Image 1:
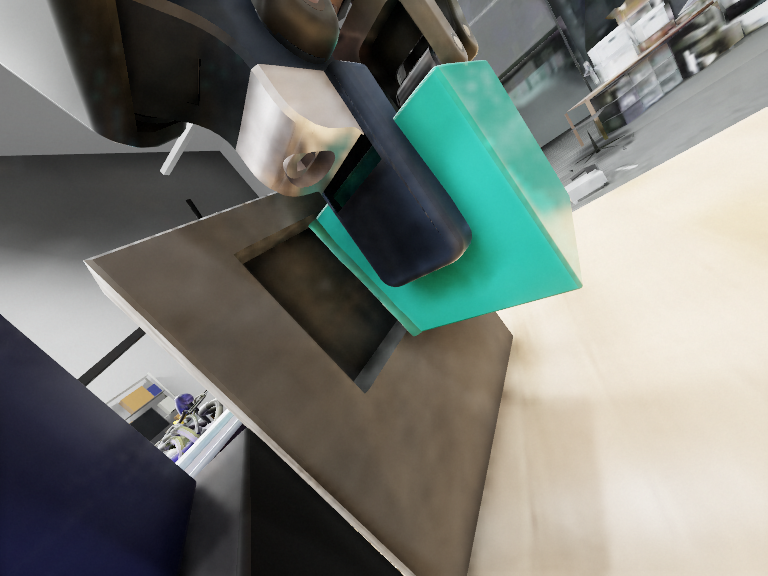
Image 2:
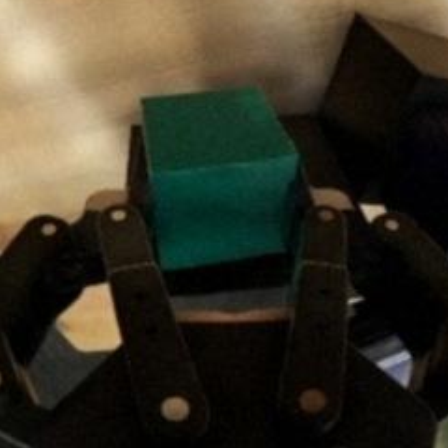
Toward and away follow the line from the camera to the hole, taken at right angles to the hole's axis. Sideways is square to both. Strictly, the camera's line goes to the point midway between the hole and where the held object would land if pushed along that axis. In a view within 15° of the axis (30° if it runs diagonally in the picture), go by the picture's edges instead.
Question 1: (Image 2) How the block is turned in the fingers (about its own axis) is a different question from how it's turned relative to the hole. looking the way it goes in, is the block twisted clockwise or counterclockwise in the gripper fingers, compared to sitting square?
counterclockwise
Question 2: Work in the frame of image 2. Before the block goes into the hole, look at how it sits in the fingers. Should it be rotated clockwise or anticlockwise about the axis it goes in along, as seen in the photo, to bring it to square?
It should be rotated clockwise.
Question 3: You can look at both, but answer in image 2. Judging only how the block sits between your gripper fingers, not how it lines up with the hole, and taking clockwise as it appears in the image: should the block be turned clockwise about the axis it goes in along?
Yes
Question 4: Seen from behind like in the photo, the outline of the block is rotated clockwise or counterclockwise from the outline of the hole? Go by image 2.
counterclockwise
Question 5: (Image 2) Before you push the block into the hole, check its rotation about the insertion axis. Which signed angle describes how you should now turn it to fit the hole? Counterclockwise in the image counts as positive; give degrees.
-6°
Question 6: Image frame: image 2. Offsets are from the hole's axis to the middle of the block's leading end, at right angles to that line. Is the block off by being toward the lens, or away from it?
Toward the lens, 3.2 mm.
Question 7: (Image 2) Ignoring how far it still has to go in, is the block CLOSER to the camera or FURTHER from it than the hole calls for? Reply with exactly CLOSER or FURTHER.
CLOSER
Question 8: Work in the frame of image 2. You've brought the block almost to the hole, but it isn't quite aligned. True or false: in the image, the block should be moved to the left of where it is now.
False
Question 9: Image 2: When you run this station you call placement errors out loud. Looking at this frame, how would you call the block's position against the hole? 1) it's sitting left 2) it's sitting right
1
